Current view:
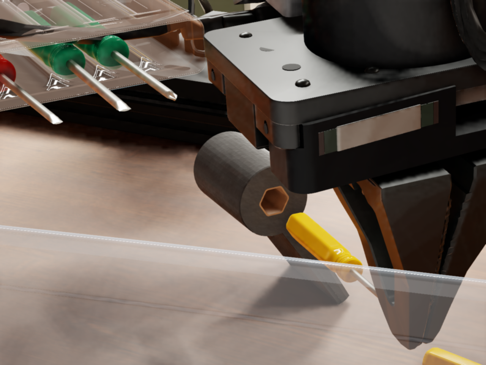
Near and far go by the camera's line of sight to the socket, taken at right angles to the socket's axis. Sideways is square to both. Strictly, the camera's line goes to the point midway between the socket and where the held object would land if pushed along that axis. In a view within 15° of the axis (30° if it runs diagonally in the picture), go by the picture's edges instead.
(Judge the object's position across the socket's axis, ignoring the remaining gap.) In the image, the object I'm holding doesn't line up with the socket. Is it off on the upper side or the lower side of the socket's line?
lower
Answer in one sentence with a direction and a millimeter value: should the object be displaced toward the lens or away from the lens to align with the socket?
It should be displaced 2.1 mm toward the lens.
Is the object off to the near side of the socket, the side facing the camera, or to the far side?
far
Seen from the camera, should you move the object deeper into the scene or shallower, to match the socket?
Shallower
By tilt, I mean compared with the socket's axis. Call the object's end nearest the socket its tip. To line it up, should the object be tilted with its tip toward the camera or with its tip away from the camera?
Tilt it 6° with its tip toward the camera.
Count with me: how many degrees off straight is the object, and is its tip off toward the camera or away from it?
6 degrees, away from the camera.
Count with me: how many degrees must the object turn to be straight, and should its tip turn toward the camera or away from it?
6 degrees, toward the camera.
